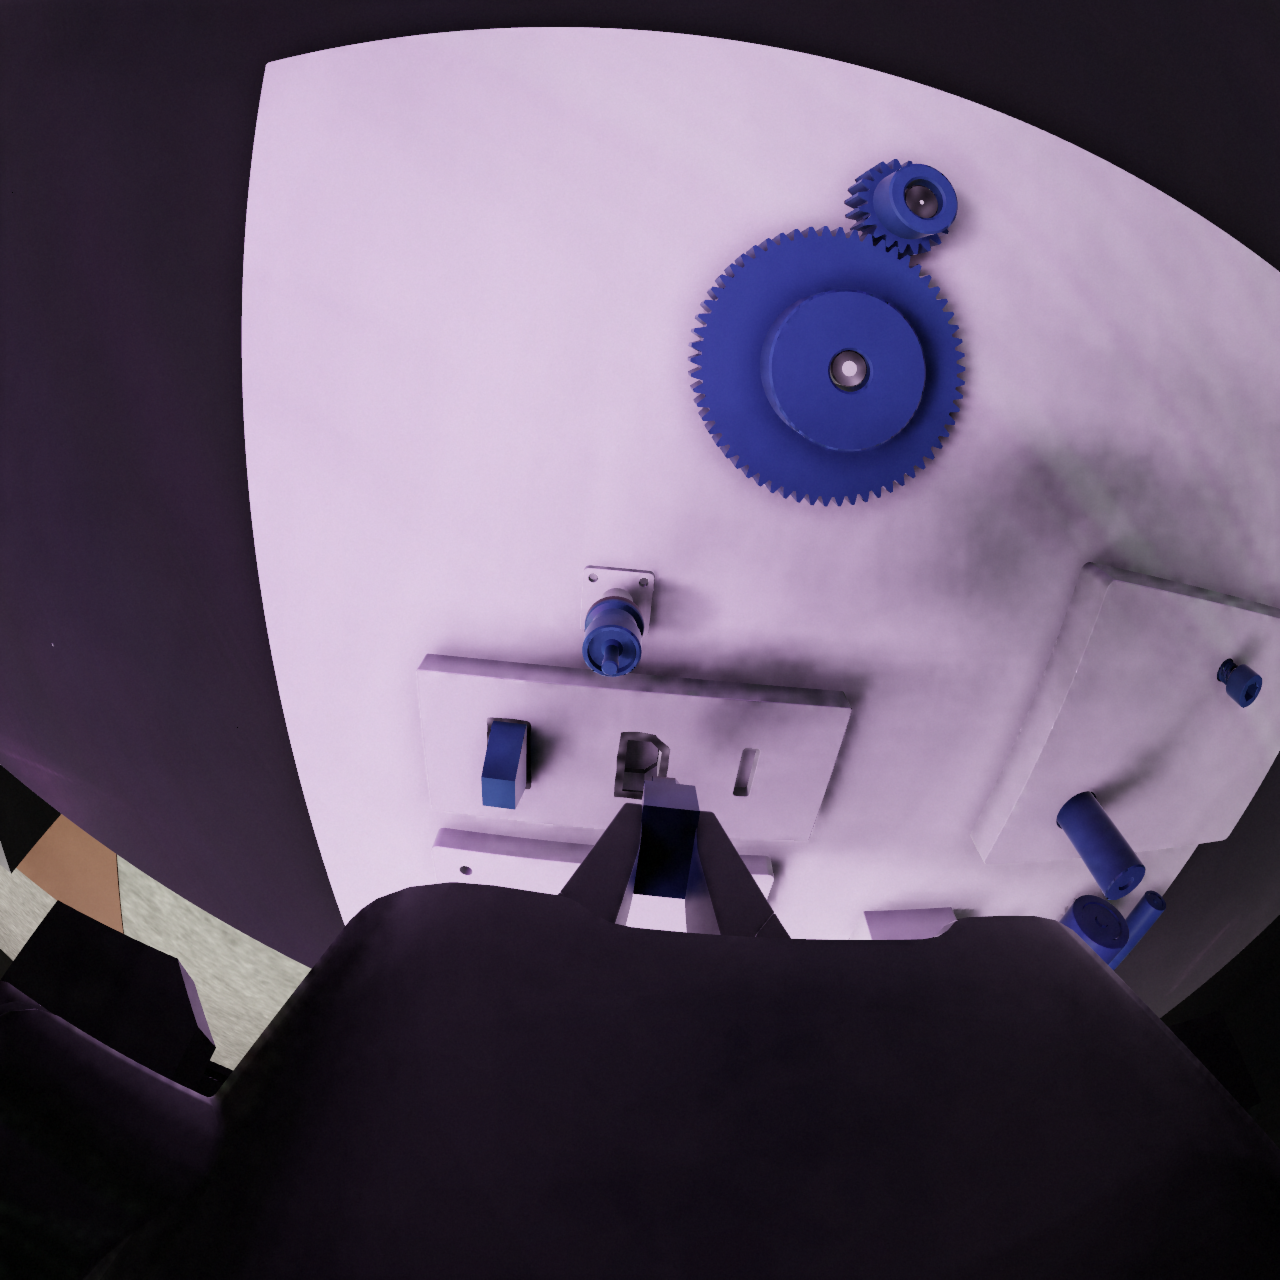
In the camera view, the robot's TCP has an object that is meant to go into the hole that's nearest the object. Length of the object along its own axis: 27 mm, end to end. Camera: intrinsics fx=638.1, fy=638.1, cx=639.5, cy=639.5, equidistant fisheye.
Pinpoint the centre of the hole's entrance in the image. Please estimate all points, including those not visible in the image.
[642, 767]

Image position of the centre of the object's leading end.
[663, 808]

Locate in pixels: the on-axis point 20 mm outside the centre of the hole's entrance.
[641, 817]

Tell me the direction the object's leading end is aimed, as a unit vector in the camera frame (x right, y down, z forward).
[0.02, -0.11, 0.99]

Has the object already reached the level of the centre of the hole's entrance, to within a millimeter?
No

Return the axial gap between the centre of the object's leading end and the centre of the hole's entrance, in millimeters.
18.7 mm

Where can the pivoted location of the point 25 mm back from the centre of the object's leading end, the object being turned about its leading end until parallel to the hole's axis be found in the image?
[665, 883]

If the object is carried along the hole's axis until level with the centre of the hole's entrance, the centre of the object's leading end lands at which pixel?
[662, 762]

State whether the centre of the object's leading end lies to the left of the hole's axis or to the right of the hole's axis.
Right

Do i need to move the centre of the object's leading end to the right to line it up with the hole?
No

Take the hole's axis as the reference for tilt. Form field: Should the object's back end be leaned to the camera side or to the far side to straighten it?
The back end should be leaned 21.0° to the far side.

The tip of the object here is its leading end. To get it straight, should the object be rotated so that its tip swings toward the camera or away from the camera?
Toward the camera

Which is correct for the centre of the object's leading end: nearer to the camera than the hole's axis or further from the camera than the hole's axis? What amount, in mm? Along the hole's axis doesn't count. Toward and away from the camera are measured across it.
Nearer, 1.7 mm
